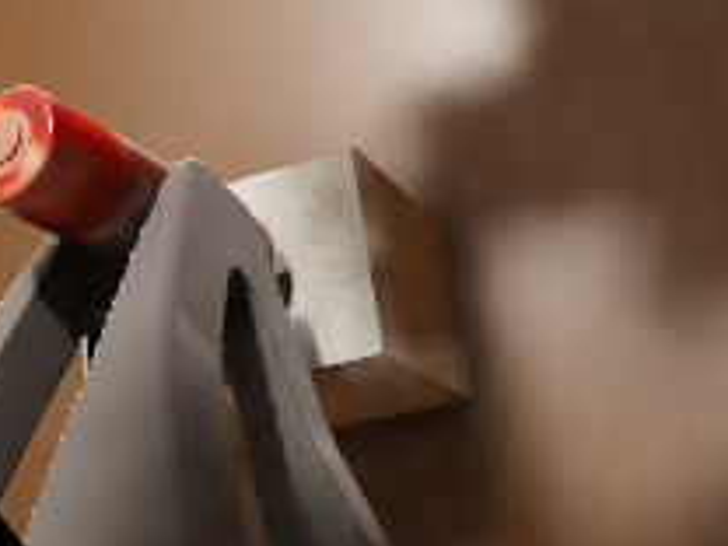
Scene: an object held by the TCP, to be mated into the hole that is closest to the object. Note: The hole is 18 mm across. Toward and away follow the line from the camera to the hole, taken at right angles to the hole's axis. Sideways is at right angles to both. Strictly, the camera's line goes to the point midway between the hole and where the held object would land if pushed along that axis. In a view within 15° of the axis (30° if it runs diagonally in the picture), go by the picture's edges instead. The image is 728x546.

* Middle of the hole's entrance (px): (237, 292)
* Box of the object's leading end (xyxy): [192, 213, 276, 307]
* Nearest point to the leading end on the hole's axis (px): (219, 283)
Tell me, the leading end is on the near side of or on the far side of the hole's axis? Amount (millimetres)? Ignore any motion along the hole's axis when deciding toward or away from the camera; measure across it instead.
0.3 mm to the near side
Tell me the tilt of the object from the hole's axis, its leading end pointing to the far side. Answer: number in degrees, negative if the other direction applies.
-4
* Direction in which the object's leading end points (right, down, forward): [0.54, 0.27, 0.80]
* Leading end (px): (233, 260)
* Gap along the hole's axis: 5.7 mm
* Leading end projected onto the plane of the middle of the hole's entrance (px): (251, 269)
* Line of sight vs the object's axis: 35°
